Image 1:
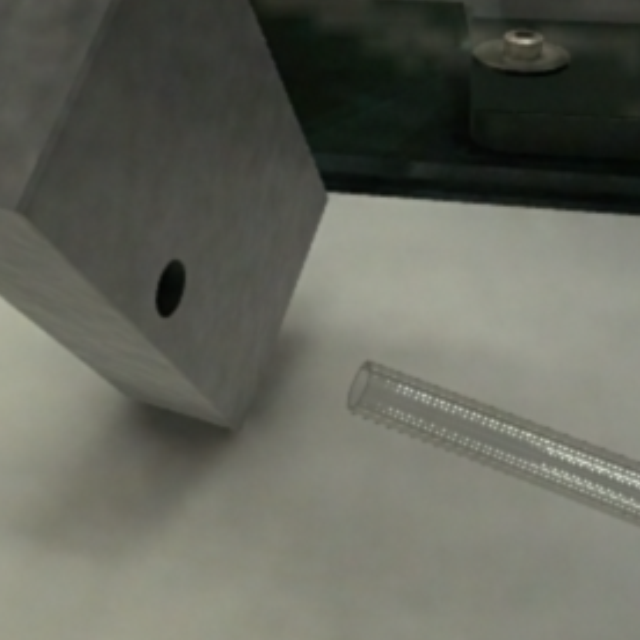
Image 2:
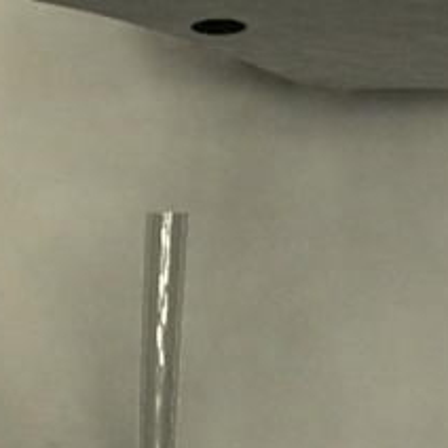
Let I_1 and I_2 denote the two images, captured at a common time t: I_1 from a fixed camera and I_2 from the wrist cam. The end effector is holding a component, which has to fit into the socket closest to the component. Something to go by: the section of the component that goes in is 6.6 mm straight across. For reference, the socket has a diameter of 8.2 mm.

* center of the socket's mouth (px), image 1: (170, 288)
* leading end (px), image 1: (359, 386)
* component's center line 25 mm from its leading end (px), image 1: (565, 466)
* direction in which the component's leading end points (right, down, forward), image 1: [-0.86, -0.34, 0.38]
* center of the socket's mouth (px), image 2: (218, 27)
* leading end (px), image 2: (167, 212)
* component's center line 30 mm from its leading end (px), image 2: (158, 396)
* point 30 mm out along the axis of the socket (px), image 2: (222, 209)
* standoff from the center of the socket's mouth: 0.0302 m
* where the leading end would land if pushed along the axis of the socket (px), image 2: (162, 31)
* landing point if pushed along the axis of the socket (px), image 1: (140, 325)
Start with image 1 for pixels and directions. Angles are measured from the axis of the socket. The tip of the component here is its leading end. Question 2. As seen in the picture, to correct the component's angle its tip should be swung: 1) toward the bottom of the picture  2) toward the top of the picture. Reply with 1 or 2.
1
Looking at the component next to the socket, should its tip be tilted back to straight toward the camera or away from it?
Its tip should be tilted back toward the camera.
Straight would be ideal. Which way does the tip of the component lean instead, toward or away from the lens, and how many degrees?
Away from the lens, 2°
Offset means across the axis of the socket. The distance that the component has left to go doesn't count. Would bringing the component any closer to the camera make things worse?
Yes
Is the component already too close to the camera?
Yes
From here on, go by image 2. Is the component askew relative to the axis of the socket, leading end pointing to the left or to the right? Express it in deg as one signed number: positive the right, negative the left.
+5
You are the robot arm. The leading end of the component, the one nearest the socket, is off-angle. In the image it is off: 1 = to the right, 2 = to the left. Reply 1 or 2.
1
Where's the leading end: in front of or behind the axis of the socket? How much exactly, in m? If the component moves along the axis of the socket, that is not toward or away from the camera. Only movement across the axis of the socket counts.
behind, 0.0013 m
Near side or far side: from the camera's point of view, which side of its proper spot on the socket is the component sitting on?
Far side
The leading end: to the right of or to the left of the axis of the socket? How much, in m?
left, 0.0081 m
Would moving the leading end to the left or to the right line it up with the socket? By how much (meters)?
right, 0.0081 m
